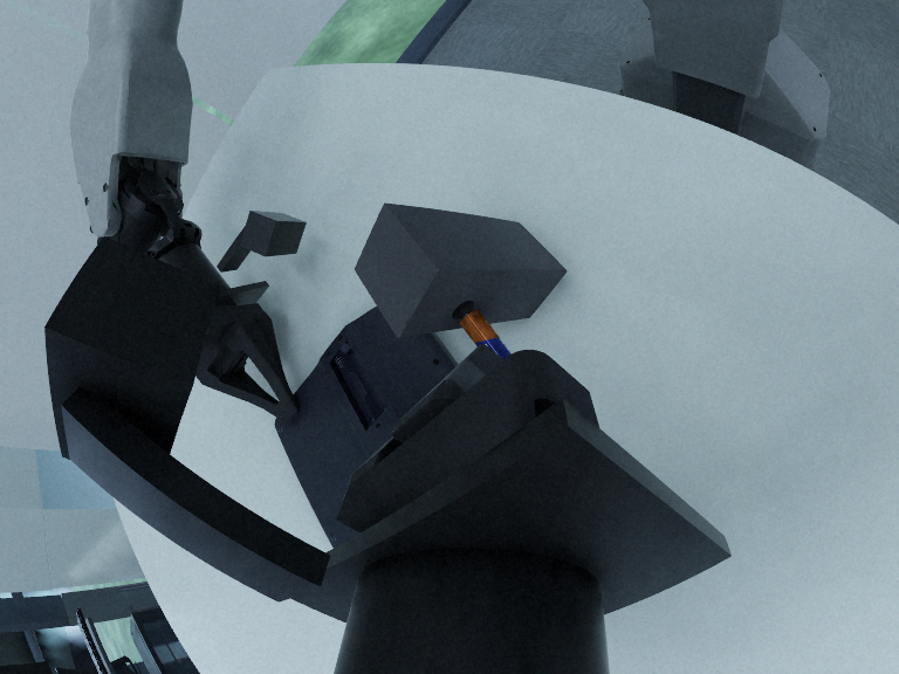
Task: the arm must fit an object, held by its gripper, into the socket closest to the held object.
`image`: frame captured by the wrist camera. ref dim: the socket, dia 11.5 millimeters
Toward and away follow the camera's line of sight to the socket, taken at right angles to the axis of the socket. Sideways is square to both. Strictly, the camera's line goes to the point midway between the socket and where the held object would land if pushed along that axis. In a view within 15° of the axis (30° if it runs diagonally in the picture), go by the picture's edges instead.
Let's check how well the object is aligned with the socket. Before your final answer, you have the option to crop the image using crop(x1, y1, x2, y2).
crop(400, 280, 520, 400)
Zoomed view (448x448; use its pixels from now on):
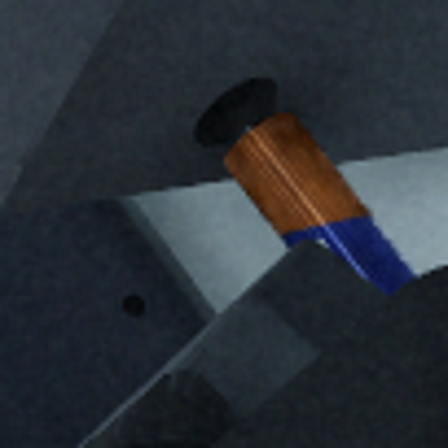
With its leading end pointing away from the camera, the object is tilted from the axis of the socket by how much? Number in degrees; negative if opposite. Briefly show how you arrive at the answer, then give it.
If it were straight, the object would be seen about 64° from end-on
It's seen about 75° from end-on
Its tail end leans 75 - 64 = 11° farther from the camera, so its leading end points closer to the camera
So: -11
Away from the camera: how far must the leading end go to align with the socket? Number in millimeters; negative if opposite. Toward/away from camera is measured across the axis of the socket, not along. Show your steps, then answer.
Leading end at [251, 130], socket at [236, 112]
Gap along the axis ≈ 0.5 mm
Pushed straight in, it lands at [249, 127]
Its miss has a component of 19.8 px farther from the camera
Scale that way ≈ 3.75 px/mm
Offset = 19.8 / 3.75 = 5.3 mm
So: -5.3
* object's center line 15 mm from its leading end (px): [327, 228]
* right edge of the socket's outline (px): [276, 81]
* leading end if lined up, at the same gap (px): [238, 115]
